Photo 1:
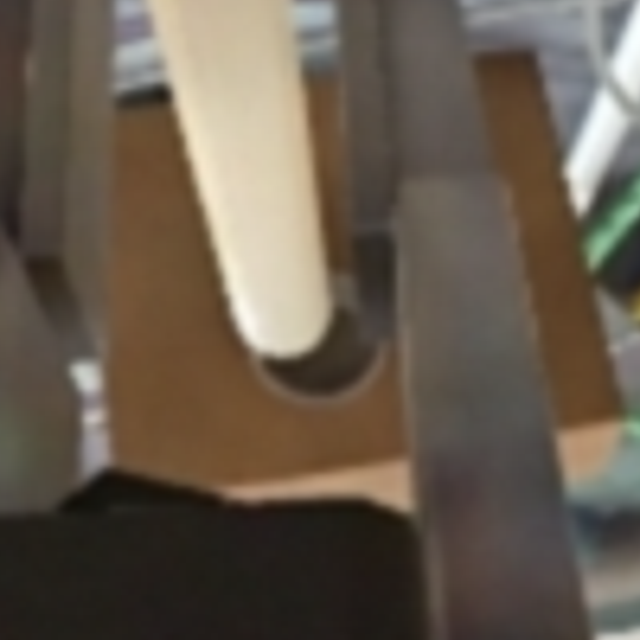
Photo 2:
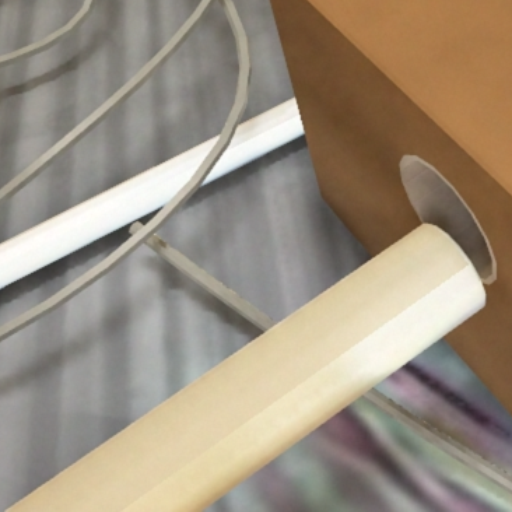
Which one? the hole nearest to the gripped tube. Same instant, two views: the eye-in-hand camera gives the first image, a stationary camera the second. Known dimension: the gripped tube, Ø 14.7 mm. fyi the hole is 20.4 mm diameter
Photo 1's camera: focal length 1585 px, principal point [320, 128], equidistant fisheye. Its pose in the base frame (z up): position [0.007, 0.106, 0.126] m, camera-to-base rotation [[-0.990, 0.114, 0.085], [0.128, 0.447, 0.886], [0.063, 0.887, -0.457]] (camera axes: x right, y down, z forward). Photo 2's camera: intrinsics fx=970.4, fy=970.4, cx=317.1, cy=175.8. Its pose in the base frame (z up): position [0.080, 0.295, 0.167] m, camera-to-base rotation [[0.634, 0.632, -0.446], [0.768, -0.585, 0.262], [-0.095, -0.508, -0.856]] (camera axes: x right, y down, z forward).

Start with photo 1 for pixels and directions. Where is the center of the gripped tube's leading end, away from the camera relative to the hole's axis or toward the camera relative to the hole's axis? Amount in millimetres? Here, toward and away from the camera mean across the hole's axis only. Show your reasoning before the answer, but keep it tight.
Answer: Photo 1: leading end at [283, 313], hole at [318, 336]
Photo 2: leading end at [455, 263], hole at [446, 219]
Let g be the gap along the axis, d the offset away from photo 1's camera, and s the offset to the right in photo 1
s ≈ -4.8 mm
In photo 1 it looks 4.3 mm out along the axis: 0.34 g + 0.94 d + 0.03 s = 4.3
In photo 2 it looks 2.6 mm out along the axis: 0.95 g + 0.27 d + 0.14 s = 2.6
Solving: g = 2.3 mm, d = 3.9 mm
=> Away, 3.9 mm

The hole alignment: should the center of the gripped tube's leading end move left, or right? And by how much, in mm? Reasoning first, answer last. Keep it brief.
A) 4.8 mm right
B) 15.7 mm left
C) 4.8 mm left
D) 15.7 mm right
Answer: Leading end at [283, 313], hole at [318, 336]
Gap along the axis ≈ 2.3 mm
Pushed straight in, it lands at [284, 318]
Its miss has a component of 29.8 px left
Scale that way ≈ 6.27 px/mm
Offset = 29.8 / 6.27 = 4.8 mm
=> A
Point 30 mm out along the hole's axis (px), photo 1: [307, 265]
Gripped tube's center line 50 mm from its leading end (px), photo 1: [256, 180]
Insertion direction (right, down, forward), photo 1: [0.05, 0.45, 0.89]
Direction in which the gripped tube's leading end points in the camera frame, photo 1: [0.05, 0.45, 0.89]
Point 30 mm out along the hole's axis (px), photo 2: [277, 336]
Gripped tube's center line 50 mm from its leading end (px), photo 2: [164, 469]
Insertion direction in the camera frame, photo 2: [0.82, -0.53, 0.23]
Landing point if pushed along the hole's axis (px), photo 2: [468, 254]
